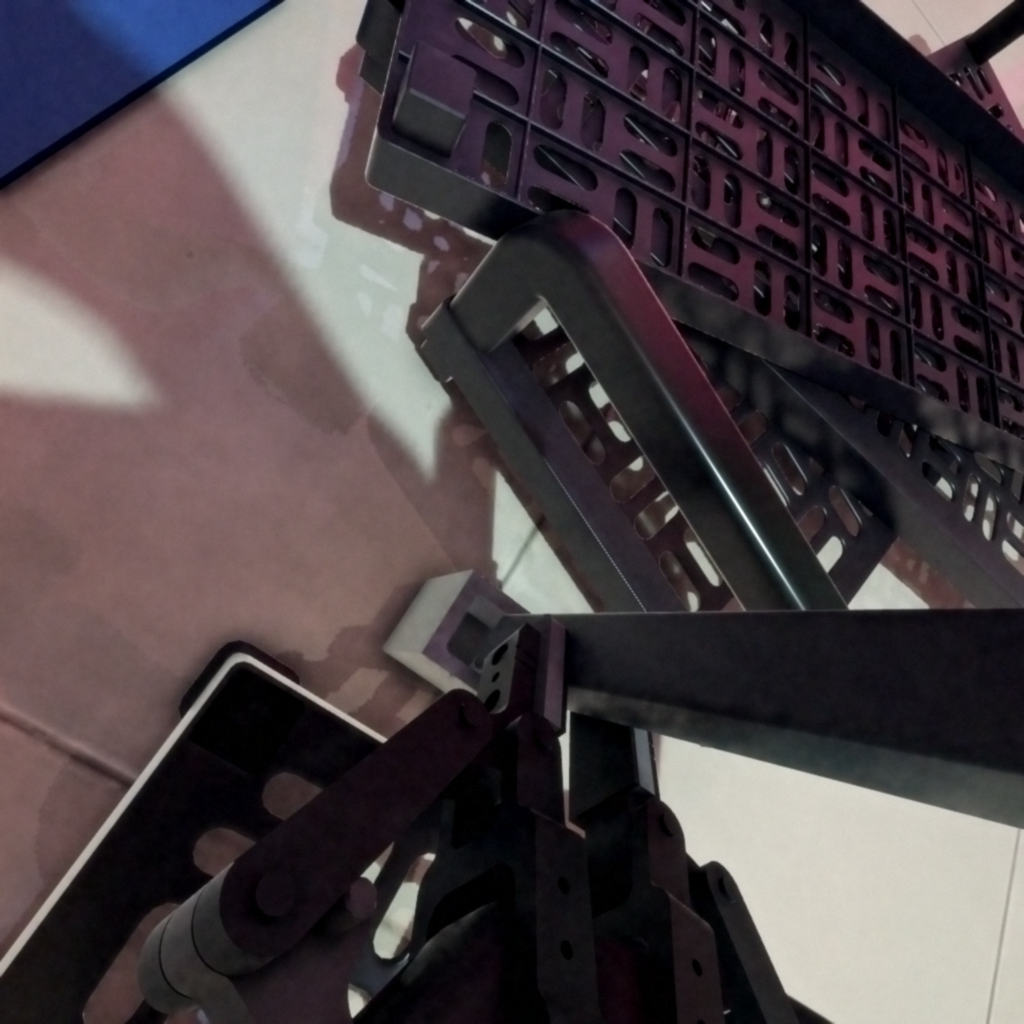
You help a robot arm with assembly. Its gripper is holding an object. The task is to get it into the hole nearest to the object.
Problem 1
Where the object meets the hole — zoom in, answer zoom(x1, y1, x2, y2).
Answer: zoom(390, 530, 650, 790)
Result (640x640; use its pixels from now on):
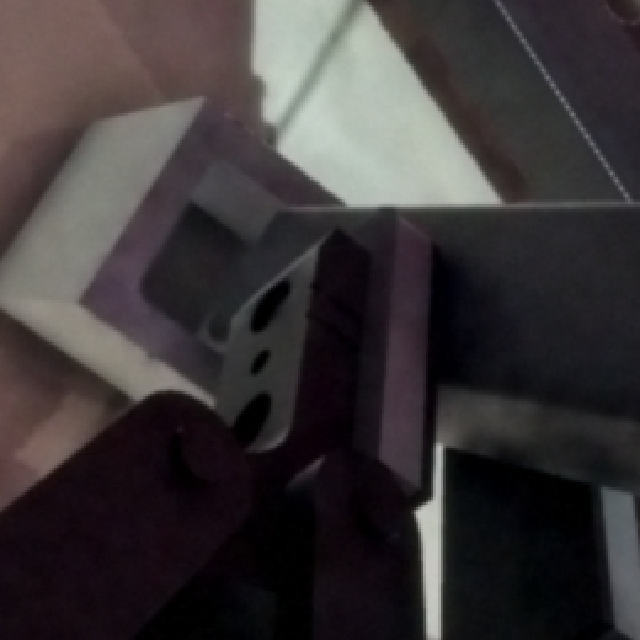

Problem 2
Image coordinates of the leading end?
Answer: (301, 308)

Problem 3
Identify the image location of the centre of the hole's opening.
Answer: (238, 266)

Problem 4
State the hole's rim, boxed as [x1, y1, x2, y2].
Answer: [132, 153, 337, 381]

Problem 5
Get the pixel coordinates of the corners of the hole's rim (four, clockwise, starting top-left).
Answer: (217, 153), (337, 242), (259, 381), (132, 292)

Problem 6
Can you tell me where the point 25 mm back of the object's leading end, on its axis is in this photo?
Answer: (388, 319)

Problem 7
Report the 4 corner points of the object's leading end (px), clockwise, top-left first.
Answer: (281, 200), (394, 284), (320, 417), (201, 334)

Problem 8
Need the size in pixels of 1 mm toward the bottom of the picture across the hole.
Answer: 7.4

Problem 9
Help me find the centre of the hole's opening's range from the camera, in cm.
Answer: 21.3 cm

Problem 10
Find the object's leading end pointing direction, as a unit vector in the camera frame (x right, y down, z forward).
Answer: [-0.43, 0.15, 0.89]

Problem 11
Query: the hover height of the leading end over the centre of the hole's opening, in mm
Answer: 2.3

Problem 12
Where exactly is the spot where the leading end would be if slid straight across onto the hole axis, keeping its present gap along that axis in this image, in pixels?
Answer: (245, 266)

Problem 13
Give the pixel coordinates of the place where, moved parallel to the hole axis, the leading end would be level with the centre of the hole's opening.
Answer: (293, 308)

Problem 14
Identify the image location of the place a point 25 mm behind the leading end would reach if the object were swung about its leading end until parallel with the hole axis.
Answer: (389, 316)

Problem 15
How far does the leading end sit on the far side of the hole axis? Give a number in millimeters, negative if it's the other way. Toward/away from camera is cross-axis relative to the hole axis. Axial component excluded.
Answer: +8.8

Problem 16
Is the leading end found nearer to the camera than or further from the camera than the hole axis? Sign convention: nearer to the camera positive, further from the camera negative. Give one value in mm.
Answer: -8.8

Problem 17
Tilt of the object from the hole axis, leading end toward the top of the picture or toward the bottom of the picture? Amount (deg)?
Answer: 1° up

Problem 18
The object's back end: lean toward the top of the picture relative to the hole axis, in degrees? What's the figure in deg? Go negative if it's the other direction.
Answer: -1

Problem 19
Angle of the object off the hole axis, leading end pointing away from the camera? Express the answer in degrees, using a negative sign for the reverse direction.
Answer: +1

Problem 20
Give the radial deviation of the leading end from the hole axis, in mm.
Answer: 10.3
